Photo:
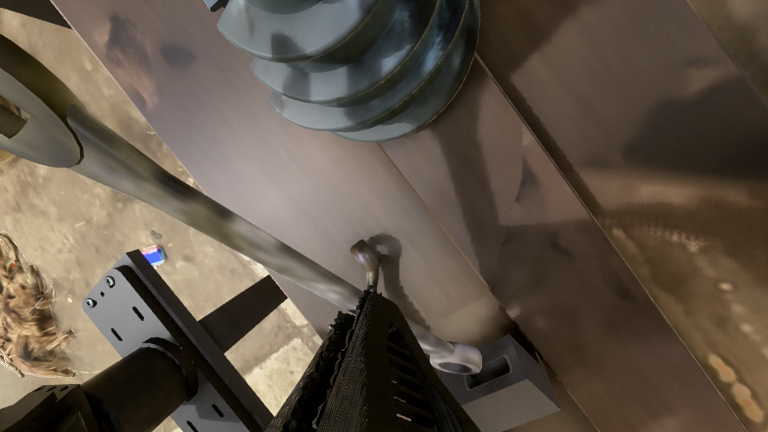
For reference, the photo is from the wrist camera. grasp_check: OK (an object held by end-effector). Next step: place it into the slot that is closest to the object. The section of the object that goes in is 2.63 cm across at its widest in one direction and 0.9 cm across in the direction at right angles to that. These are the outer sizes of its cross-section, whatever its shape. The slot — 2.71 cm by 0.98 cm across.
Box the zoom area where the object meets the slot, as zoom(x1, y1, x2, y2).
zoom(390, 262, 560, 432)
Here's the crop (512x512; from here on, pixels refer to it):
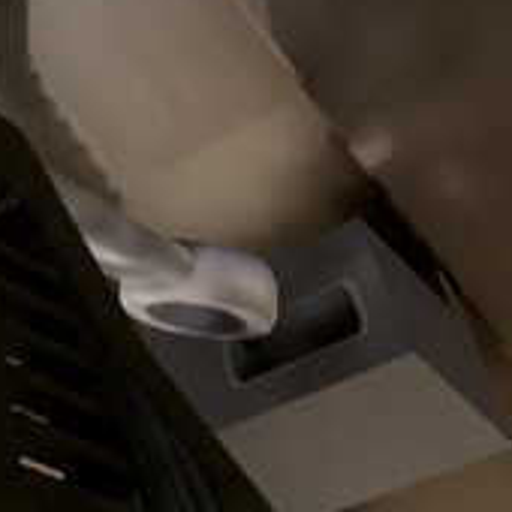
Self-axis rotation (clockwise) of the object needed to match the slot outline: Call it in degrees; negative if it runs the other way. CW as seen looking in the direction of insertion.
-21
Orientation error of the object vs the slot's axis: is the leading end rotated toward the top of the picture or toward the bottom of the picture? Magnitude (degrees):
up, 6 degrees
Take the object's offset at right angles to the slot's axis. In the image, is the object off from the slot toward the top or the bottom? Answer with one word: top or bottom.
bottom
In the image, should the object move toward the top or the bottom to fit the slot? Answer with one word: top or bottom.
top
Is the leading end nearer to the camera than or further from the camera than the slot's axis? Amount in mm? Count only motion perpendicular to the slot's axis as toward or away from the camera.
nearer, 0.8 mm
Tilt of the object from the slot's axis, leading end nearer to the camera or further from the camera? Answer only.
further
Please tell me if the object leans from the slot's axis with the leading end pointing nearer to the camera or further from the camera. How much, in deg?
further, 3 degrees
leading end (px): (239, 314)
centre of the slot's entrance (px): (291, 333)
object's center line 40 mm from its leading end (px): (99, 235)
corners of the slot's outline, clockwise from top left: (224, 336), (346, 281), (365, 330), (236, 386)
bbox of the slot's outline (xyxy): [224, 281, 365, 386]
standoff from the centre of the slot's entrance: 15.5 mm
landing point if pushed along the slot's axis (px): (284, 351)
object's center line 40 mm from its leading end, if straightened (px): (106, 205)
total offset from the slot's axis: 3.4 mm
